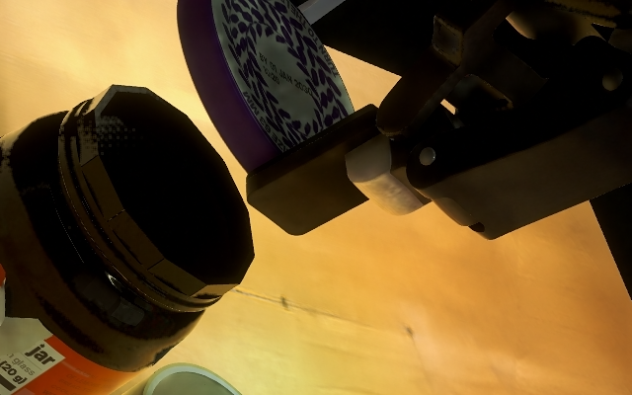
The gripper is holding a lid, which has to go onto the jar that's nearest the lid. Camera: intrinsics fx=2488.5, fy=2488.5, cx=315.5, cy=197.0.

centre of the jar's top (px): [175, 183]
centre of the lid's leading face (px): [256, 95]
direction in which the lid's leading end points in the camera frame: [-0.82, 0.43, 0.37]
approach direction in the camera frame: [-0.76, 0.50, 0.43]
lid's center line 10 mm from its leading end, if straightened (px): [286, 74]
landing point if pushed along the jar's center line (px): [149, 168]
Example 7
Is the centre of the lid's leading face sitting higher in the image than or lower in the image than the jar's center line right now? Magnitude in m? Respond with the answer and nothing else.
higher, 0.007 m
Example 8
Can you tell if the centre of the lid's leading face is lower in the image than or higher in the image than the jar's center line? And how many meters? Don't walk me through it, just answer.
higher, 0.007 m
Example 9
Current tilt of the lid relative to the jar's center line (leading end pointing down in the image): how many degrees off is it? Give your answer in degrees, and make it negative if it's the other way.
-5
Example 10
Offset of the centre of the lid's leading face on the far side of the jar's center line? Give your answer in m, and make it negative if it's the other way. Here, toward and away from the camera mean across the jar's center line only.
-0.007
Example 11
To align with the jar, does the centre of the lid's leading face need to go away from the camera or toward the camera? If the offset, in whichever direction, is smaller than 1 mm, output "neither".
away
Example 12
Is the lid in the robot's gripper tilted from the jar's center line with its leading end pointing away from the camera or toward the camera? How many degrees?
toward, 3 deg
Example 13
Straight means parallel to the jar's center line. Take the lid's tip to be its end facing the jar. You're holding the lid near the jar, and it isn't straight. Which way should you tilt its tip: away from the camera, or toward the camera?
away
